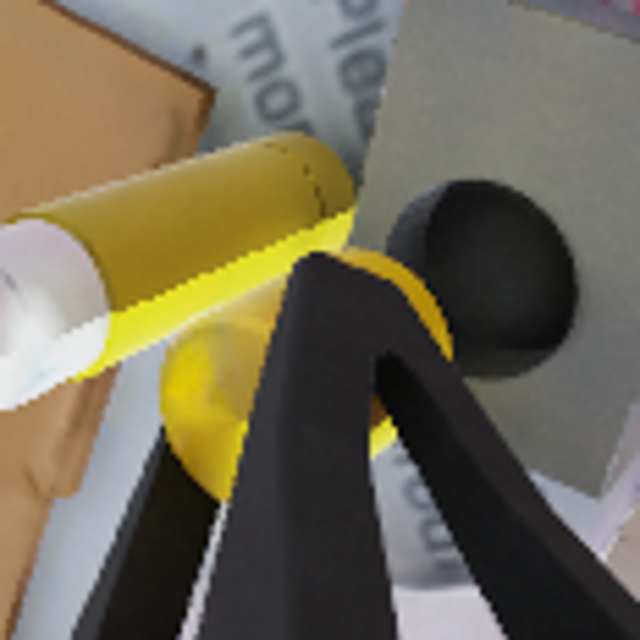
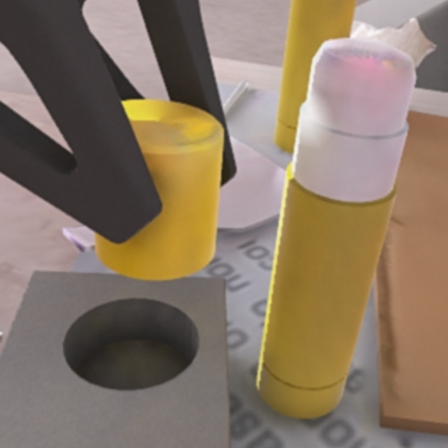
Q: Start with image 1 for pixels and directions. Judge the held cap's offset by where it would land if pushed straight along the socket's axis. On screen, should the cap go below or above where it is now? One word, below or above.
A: above
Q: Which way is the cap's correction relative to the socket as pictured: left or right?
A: Right
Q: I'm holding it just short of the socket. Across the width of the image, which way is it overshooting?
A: To the left.
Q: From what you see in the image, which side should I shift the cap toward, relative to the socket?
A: The right
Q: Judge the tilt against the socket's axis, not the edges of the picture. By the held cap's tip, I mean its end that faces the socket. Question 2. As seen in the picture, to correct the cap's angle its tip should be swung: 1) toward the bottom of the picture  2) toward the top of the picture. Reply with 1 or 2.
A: 1
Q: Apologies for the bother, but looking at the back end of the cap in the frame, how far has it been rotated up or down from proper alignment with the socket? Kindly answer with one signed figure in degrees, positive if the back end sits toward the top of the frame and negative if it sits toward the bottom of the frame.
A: -2°
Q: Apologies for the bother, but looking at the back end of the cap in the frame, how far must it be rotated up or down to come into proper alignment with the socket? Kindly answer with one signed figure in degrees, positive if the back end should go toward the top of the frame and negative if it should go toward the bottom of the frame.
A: +2°
